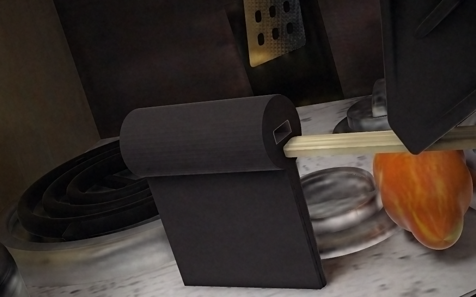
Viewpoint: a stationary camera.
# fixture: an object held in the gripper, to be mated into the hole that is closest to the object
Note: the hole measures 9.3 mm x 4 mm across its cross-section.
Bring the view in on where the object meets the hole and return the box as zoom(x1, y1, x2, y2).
zoom(270, 110, 380, 220)
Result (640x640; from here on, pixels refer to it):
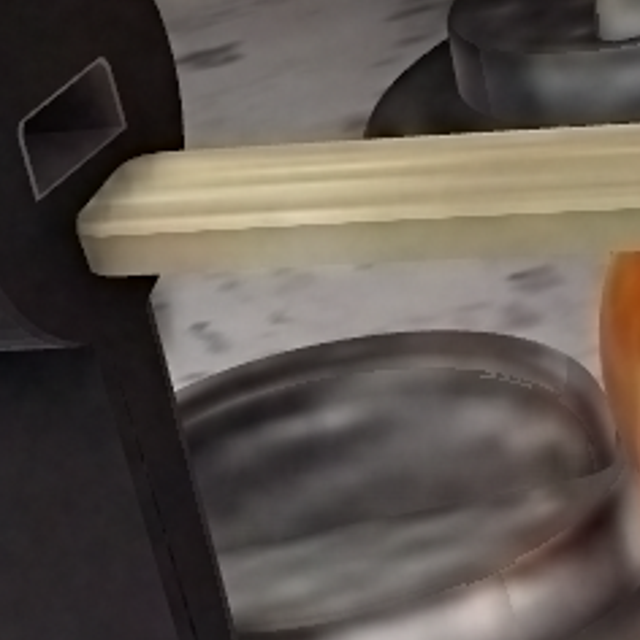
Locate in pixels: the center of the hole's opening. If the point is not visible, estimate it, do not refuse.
(71, 126)
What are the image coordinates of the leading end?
(107, 213)
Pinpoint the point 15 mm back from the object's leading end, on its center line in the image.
(357, 199)
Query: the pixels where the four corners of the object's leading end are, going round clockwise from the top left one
(132, 150), (149, 197), (82, 277), (65, 229)
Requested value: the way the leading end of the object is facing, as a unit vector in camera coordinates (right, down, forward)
[-0.81, 0.05, 0.58]
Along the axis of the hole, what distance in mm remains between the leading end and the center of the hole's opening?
0.7 mm
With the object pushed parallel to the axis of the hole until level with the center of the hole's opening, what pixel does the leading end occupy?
(96, 214)
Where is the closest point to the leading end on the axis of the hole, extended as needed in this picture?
(83, 125)
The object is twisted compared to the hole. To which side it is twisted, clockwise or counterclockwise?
Counterclockwise
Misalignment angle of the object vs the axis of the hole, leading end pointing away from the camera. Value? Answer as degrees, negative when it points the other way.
1
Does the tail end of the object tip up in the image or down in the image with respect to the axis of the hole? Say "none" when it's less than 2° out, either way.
none
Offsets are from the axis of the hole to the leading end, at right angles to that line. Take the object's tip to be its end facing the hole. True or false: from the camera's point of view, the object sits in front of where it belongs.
False
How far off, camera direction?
1.8 mm too far from the camera.
